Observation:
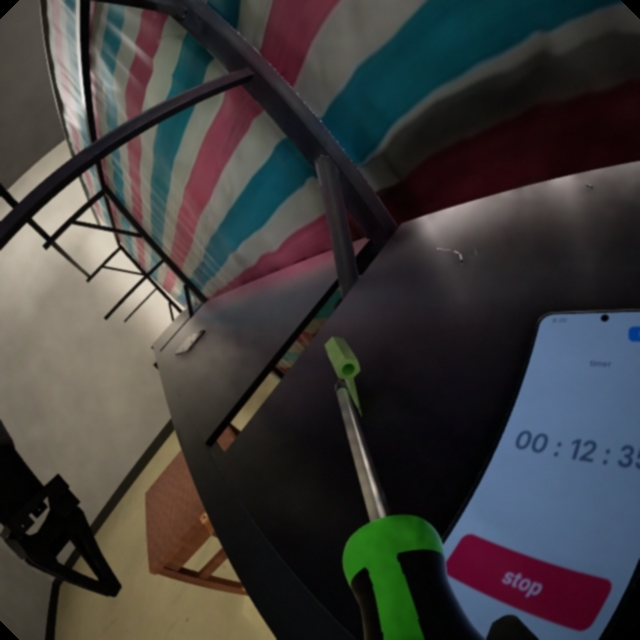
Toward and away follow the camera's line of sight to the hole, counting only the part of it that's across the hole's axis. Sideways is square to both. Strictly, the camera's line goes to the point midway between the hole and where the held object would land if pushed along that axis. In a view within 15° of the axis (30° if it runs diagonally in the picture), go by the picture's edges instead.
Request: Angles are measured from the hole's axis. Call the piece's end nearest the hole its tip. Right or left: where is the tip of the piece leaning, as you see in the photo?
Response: right
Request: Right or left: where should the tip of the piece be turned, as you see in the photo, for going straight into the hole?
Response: left
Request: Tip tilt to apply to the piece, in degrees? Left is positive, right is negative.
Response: +2.7°
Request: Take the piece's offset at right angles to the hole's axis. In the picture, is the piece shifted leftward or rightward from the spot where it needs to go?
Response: It's shifted leftward.
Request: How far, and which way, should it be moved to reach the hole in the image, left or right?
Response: 7.7 mm right
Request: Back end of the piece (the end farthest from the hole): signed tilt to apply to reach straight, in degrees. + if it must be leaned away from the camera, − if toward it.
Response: 12.7°
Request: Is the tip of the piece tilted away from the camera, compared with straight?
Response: Yes
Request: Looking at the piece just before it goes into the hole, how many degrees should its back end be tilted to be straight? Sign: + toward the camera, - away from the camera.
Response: -12.7°
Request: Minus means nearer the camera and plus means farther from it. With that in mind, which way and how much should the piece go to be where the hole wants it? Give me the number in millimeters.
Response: -3.2 mm
